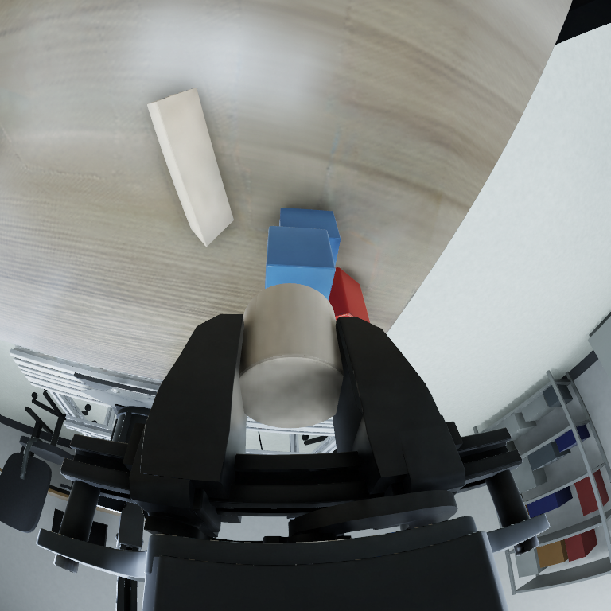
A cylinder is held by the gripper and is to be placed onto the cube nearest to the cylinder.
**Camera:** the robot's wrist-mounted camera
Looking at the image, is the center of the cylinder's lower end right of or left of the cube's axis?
left
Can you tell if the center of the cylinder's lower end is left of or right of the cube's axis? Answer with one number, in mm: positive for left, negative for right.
3.5
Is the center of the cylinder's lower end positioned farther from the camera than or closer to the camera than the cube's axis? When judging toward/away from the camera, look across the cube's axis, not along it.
closer
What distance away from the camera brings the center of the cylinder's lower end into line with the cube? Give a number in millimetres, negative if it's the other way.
13.4
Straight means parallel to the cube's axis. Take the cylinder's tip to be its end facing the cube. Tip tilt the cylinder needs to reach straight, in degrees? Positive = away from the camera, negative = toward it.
-11°
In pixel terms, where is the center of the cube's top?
[297, 293]
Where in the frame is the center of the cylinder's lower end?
[289, 321]
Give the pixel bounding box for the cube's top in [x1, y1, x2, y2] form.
[263, 264, 336, 318]
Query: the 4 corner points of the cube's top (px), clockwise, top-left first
[265, 264], [336, 268], [324, 318], [263, 316]
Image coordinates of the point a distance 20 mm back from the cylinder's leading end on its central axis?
[290, 367]
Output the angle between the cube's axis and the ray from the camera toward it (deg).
43
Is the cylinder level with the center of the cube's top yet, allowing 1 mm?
no
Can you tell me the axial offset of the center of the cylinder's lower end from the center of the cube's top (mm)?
26.9
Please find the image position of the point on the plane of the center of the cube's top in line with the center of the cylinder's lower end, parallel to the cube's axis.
[287, 268]
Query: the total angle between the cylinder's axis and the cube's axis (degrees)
11
